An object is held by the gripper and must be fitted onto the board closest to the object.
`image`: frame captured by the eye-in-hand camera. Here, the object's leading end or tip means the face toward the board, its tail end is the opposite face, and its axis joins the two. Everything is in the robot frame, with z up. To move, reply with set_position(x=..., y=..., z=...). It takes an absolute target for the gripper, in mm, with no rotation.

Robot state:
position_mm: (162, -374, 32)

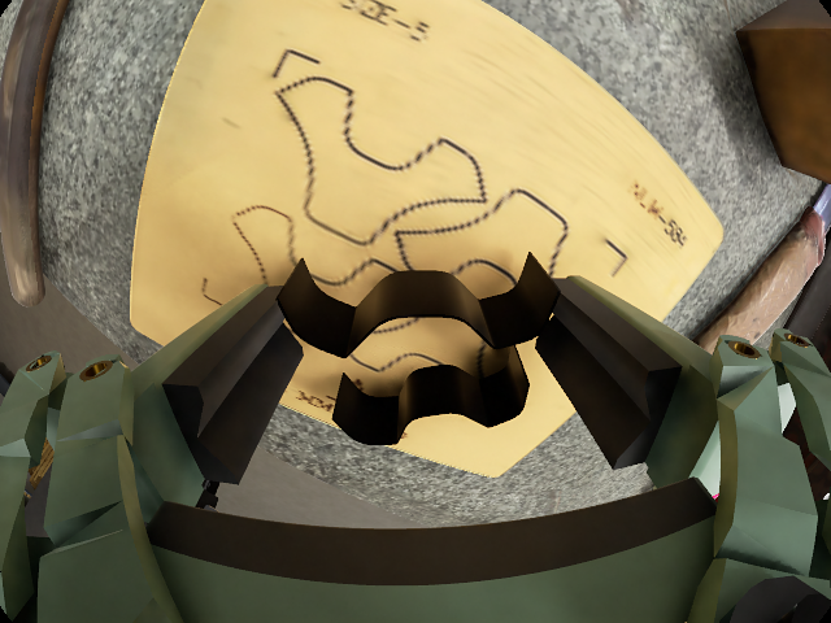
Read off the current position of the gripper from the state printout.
(162, -374, 32)

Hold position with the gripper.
set_position(x=162, y=-374, z=32)
